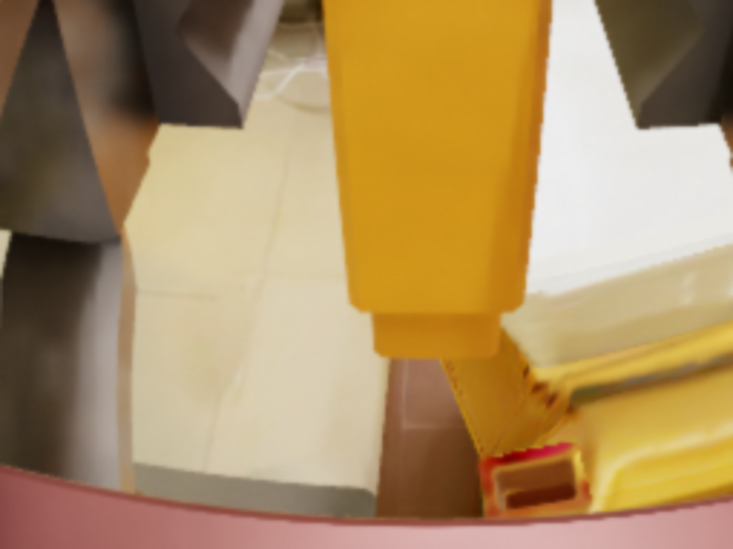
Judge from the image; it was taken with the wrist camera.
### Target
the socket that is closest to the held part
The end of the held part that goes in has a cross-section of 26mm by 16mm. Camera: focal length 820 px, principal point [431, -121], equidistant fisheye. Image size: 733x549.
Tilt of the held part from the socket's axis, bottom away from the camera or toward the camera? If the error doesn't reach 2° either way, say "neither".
Toward
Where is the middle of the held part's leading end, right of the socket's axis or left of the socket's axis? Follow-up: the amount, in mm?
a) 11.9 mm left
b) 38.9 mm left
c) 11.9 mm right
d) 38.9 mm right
a
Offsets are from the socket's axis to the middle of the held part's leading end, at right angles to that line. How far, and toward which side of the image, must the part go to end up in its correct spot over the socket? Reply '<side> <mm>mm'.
right 11.9mm
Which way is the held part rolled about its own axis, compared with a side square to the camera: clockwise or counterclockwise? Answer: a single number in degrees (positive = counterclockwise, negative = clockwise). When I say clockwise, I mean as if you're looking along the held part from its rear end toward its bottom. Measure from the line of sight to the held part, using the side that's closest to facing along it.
0
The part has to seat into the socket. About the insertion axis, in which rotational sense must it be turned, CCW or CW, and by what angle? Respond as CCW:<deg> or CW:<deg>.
CCW:4
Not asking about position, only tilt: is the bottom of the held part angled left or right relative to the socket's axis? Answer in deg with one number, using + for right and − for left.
-12
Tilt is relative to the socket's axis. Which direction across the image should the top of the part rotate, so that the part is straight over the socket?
Left
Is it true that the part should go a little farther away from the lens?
No
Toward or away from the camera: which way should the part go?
Toward the camera
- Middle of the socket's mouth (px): [534, 482]
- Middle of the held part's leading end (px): [436, 329]
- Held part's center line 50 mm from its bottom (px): [437, 160]
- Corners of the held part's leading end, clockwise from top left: [377, 301], [494, 301], [498, 357], [373, 357]
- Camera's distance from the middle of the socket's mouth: 29.9 cm
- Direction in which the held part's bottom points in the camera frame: [0.00, 0.93, 0.36]
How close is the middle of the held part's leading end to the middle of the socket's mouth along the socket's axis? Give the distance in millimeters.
Hard to tell from nearly end-on: roughly 119 to 150 mm. A look from the side would settle it.
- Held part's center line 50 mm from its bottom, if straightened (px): [390, 207]
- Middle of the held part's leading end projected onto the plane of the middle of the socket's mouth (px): [493, 472]
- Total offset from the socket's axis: 14.6 mm
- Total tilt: 15°
